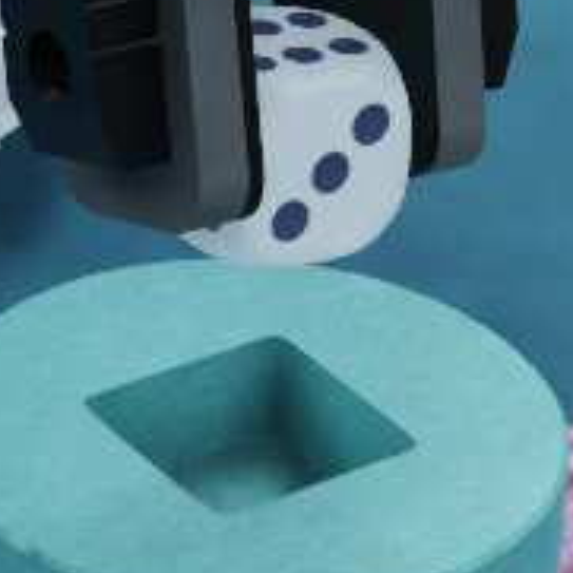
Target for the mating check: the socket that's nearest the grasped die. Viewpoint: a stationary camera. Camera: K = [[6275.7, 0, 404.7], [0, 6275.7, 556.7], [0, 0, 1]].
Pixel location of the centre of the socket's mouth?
[249, 423]
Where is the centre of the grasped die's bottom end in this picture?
[271, 229]
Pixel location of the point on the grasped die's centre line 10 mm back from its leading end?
[275, 124]
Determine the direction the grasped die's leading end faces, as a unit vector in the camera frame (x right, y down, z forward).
[-0.05, 0.88, 0.46]
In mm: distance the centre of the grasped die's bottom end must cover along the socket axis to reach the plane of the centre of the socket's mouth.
20 mm
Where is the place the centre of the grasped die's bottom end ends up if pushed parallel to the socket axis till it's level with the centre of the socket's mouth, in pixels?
[259, 424]
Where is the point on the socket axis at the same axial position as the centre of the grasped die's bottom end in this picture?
[260, 228]
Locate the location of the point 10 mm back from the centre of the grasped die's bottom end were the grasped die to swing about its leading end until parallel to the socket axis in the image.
[276, 130]
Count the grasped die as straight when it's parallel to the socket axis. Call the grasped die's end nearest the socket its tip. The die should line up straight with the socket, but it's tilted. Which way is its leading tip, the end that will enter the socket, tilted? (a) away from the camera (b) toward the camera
b
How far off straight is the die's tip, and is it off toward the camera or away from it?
6°, toward the camera
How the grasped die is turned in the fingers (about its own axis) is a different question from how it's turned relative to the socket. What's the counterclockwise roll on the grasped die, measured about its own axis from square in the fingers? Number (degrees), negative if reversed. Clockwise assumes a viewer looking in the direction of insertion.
-2
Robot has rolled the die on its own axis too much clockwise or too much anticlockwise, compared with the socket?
clockwise
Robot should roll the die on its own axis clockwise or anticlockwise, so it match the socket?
anticlockwise
